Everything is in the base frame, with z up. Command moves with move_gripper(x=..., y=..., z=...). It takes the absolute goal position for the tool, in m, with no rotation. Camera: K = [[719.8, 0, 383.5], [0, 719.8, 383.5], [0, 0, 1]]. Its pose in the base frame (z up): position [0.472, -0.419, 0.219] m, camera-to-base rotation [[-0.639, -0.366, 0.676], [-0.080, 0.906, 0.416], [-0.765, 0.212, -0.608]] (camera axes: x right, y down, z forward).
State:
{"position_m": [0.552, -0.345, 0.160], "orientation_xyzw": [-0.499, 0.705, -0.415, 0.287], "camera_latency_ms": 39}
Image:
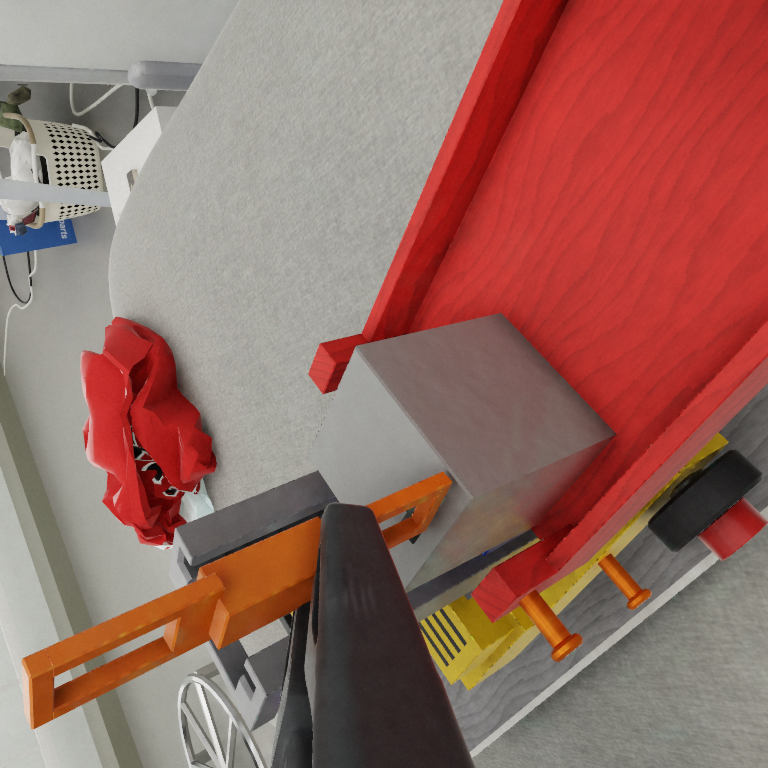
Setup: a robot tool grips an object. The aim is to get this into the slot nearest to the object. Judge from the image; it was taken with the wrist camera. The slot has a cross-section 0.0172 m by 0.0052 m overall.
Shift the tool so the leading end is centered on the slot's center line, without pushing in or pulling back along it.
move_gripper(x=0.556, y=-0.340, z=0.160)
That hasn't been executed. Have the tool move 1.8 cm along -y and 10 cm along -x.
move_gripper(x=0.452, y=-0.363, z=0.160)
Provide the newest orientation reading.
[-0.499, 0.705, -0.415, 0.287]
